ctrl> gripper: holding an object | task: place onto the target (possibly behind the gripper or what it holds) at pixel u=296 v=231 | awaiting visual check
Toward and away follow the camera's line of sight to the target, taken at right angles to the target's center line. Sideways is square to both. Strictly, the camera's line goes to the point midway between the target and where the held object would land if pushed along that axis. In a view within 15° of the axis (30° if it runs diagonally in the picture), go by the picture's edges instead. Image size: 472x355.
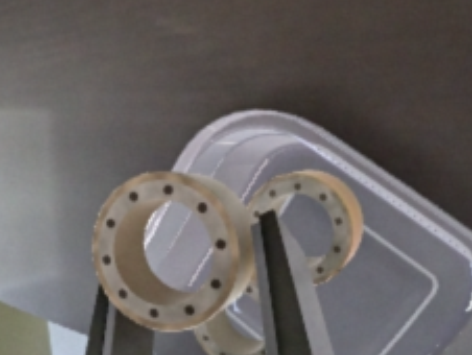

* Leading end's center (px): [187, 245]
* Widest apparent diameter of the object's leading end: 143 px
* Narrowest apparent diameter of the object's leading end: 133 px
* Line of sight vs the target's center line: 22°
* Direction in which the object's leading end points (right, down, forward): [0.32, 0.09, 0.94]
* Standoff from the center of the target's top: 45 mm
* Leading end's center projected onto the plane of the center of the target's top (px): [252, 221]
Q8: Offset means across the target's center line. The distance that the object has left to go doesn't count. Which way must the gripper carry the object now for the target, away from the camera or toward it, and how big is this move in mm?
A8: Toward the camera, 14 mm.
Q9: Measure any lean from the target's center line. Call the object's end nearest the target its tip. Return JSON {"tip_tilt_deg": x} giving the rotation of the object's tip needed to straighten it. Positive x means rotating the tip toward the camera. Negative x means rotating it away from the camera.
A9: {"tip_tilt_deg": 12}
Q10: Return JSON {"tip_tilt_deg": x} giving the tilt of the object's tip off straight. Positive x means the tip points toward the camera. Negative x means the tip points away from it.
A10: {"tip_tilt_deg": -12}
